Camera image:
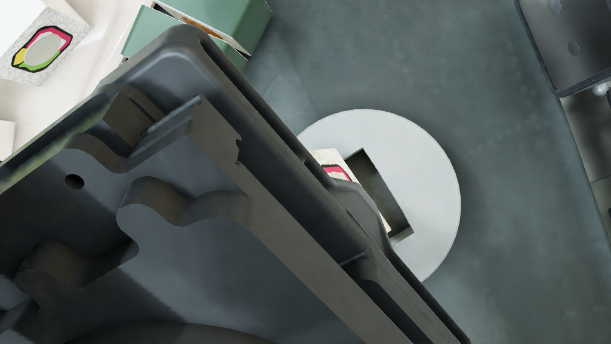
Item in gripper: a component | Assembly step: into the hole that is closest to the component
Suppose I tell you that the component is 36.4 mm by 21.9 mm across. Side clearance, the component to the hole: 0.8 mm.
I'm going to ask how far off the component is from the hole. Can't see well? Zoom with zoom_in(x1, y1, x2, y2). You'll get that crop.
zoom_in(230, 110, 460, 340)
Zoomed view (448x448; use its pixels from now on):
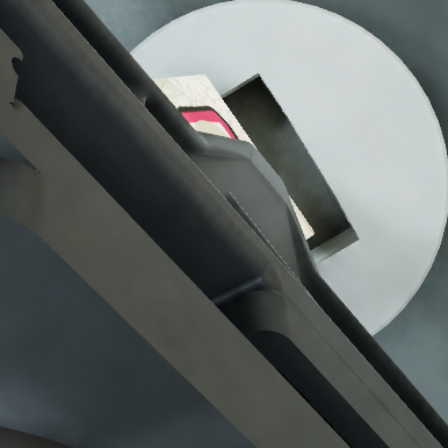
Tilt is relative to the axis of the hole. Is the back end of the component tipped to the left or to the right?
left
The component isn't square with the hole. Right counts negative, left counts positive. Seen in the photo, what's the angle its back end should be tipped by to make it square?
-16°
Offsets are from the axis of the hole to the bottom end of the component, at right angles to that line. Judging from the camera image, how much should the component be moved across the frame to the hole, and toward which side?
8.1 mm toward the right
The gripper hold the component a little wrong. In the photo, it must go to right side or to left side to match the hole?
Right side
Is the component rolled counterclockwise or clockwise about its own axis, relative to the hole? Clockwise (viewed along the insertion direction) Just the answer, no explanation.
Counterclockwise
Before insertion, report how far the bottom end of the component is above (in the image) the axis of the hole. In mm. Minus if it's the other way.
0.7
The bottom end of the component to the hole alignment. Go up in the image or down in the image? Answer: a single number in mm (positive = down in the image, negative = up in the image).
0.7
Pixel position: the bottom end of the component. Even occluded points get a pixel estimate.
(216, 183)
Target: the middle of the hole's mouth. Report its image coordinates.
(259, 185)
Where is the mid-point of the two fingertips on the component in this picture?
(201, 193)
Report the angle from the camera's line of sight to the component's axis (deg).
20 degrees
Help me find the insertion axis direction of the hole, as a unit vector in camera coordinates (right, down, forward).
[0.11, -0.01, 0.99]
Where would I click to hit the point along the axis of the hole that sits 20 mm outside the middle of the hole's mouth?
(258, 193)
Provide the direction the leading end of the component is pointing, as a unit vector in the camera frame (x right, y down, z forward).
[0.38, -0.07, 0.92]
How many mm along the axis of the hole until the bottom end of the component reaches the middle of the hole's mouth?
Unclear from nearly end-on: roughly 1 to 24 mm. A side view would settle it.
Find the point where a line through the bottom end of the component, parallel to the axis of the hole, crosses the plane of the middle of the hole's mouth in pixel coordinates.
(218, 181)
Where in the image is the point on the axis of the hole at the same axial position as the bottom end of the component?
(258, 187)
